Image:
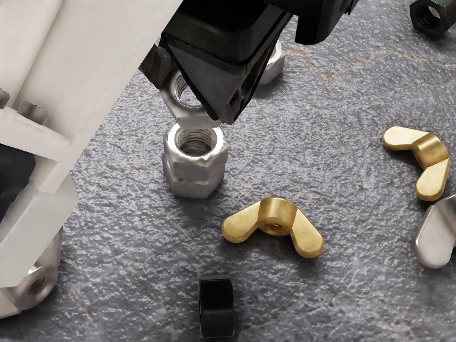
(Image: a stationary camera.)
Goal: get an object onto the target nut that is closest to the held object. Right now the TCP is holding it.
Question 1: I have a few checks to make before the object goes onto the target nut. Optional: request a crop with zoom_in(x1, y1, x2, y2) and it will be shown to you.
zoom_in(150, 60, 290, 200)
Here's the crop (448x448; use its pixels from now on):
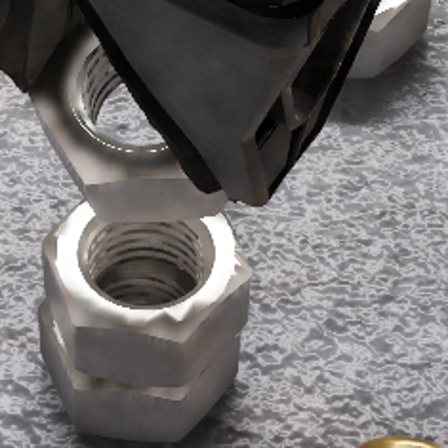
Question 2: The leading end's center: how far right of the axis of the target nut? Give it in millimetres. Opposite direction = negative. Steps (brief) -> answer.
Leading end at [160, 131], target nut at [146, 253]
Gap along the axis ≈ 20.7 mm
Pushed straight on, it lands at [158, 235]
Its miss has a component of 11.4 px right
Scale that way ≈ 8.01 px/mm
Offset = 11.4 / 8.01 = 1.4 mm
Answer: 1.4
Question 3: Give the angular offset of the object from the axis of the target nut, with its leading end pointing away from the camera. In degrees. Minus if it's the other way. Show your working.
If it were straight, the object would be seen about 39° from end-on
It's seen about 27° from end-on
Its upper end leans 39 - 27 = 12° closer to the camera, so its leading end points farther from the camera
Answer: 12
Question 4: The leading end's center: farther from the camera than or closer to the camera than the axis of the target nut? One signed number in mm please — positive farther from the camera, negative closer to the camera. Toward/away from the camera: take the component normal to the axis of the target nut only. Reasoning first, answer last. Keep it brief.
Leading end at [160, 131], target nut at [146, 253]
Gap along the axis ≈ 20.7 mm
Pushed straight on, it lands at [158, 235]
Its miss has a component of 18.1 px farther from the camera
Scale that way ≈ 6.48 px/mm
Offset = 18.1 / 6.48 = 2.8 mm
Answer: 2.8
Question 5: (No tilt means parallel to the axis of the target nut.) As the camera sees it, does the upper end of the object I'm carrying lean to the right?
No
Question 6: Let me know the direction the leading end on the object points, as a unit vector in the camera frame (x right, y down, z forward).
[0.09, 0.33, 0.94]
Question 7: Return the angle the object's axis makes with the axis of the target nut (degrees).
15 degrees
